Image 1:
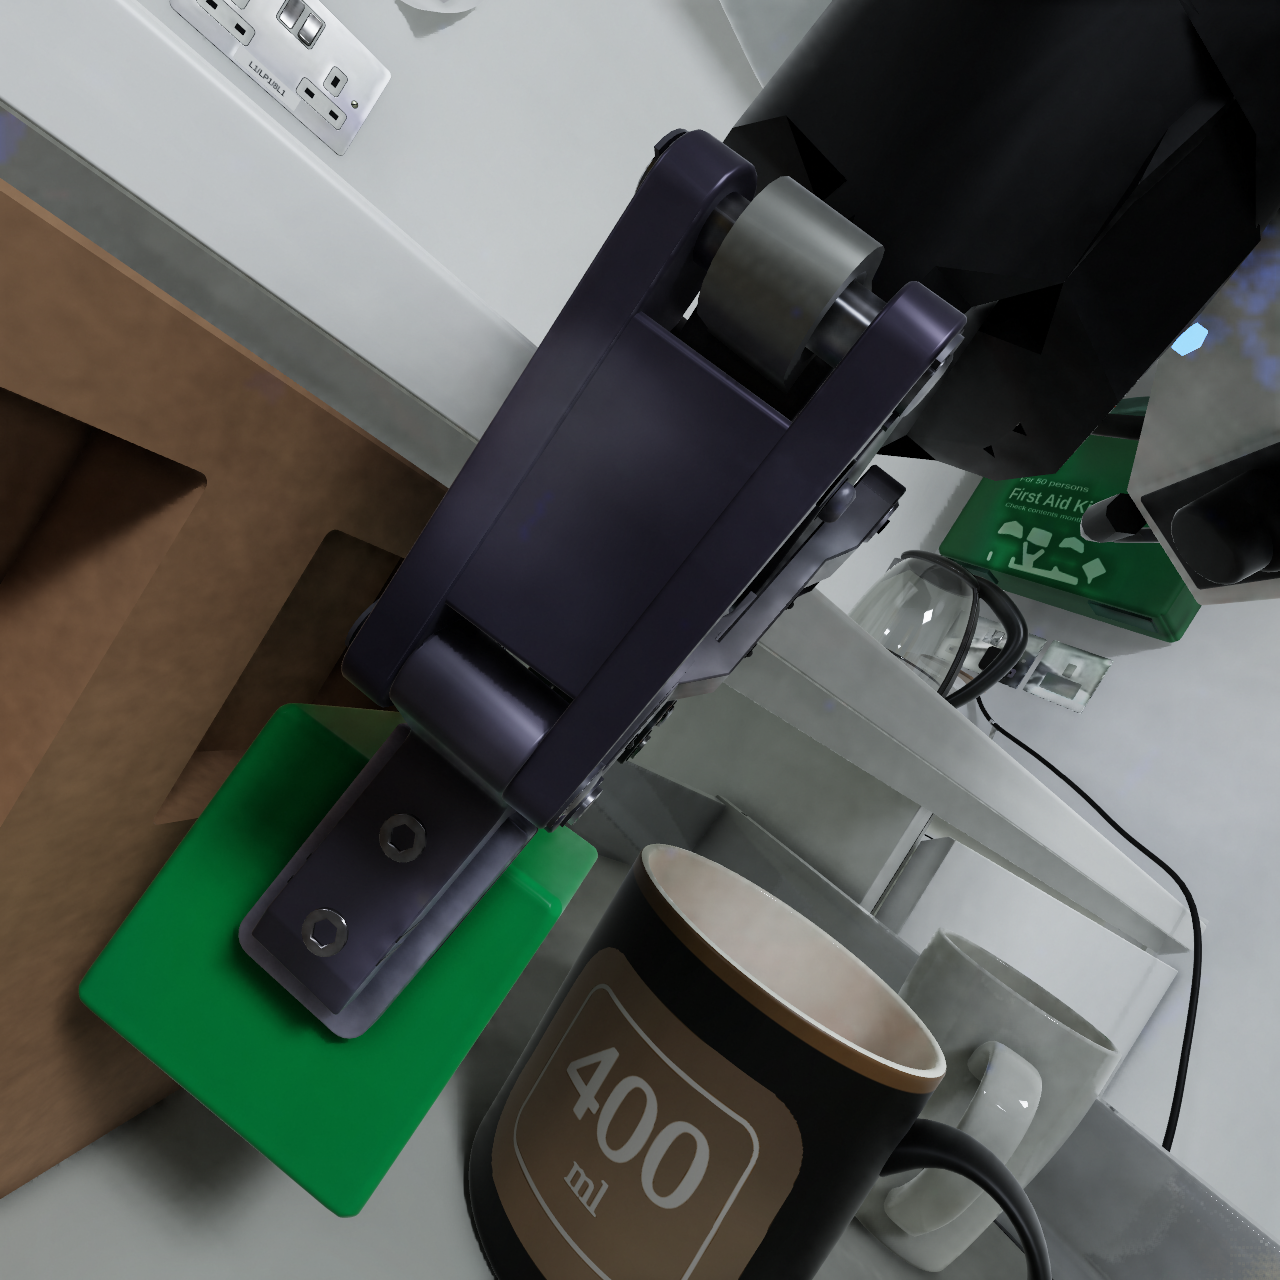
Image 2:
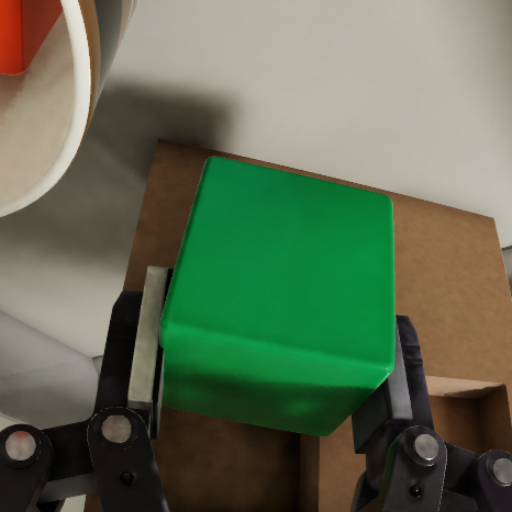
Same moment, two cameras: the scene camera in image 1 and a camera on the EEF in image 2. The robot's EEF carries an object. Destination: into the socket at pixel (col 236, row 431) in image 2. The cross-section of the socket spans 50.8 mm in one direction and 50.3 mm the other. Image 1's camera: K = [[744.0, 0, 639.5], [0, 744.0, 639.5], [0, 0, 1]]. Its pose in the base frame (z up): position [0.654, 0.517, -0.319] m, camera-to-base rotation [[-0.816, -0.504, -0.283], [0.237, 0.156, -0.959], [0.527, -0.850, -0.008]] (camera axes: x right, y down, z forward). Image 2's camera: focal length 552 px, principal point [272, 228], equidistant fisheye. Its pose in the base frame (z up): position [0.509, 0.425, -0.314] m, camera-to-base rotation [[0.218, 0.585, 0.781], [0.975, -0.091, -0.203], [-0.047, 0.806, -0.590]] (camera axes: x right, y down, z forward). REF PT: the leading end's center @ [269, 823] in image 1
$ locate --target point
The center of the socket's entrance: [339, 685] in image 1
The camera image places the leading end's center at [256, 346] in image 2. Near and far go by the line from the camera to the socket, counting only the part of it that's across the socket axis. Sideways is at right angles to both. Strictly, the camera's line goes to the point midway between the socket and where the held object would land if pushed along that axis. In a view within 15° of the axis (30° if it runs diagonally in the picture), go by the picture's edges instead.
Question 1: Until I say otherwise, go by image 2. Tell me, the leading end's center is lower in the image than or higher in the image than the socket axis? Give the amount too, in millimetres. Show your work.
Leading end at [256, 346], socket at [236, 431]
Gap along the axis ≈ 4.2 mm
Pushed straight in, it lands at [253, 351]
Its miss has a component of 81.2 px toward the top of the picture
Scale that way ≈ 3.2 px/mm
Offset = 81.2 / 3.2 = 25.4 mm
Final answer: 25.4 mm higher
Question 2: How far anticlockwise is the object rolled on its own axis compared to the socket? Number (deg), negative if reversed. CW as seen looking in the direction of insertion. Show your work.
Across its leading end, its midline runs from [175, 329] to [335, 361]
Matched to the socket, that would run from [174, 336] to [336, 355]
So it's rolled about 5° clockwise
Final answer: -5
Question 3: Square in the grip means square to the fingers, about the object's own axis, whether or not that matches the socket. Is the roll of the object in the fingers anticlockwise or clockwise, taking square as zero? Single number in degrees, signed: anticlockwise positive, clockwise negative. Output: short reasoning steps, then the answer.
Across its leading end, its midline runs from [175, 329] to [335, 361]
Square in the fingers, that would run from [173, 338] to [336, 353]
So it's rolled about 7° clockwise
Final answer: -7
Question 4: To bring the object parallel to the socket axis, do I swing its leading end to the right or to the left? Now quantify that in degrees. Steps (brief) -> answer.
Leading end at [256, 346]
30 mm back along its center line: [275, 296]
If it were straight, that would be at [286, 301]
The difference has a component of 11.3 px to the left
At about 3.86 px/mm, that's 11.3 / 3.86 = 2.9 mm
Its rear end leans asin(2.9 / 30) = 6° that way, so its leading end points to the right
Final answer: 6° left
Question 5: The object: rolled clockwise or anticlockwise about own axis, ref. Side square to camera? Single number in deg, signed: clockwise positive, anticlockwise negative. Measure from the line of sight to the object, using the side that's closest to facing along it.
-10
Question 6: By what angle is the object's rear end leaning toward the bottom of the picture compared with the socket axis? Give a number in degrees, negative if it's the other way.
-2
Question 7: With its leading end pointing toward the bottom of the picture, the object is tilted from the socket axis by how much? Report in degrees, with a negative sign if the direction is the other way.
2
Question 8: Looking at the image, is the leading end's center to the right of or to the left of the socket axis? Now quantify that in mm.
4.5 mm right
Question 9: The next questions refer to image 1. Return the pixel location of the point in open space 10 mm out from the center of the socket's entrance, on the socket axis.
[382, 715]
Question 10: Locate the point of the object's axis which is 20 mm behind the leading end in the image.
[359, 892]
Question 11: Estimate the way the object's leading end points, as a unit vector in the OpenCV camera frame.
[-0.82, -0.56, 0.11]
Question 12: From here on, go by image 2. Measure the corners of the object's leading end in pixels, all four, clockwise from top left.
[192, 262], [340, 293], [329, 439], [156, 406]
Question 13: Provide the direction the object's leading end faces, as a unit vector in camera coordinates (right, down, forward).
[-0.18, 0.60, 0.78]
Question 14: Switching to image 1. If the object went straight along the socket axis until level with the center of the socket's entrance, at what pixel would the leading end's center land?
[251, 809]
